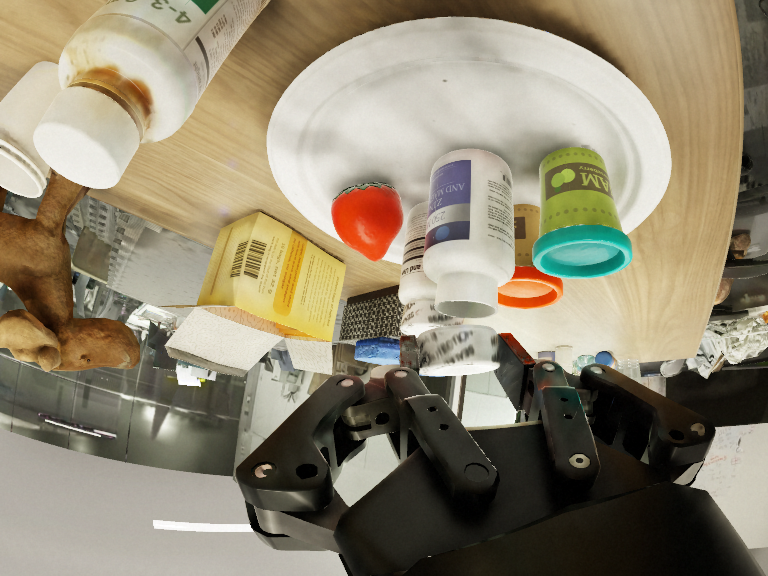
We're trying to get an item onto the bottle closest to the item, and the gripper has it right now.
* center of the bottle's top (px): (465, 310)
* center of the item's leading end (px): (456, 334)
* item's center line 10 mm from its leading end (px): (458, 354)
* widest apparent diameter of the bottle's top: 64 px
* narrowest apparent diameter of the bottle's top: 18 px
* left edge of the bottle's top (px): (433, 307)
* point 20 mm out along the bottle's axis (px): (462, 351)
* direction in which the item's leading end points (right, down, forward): [-0.01, -0.93, 0.35]
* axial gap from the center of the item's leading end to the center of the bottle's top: 11.5 mm
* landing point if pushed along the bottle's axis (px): (458, 310)
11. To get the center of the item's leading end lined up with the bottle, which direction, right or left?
right
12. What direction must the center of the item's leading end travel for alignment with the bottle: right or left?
right
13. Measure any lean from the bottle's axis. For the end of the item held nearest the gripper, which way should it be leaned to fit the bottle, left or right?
left
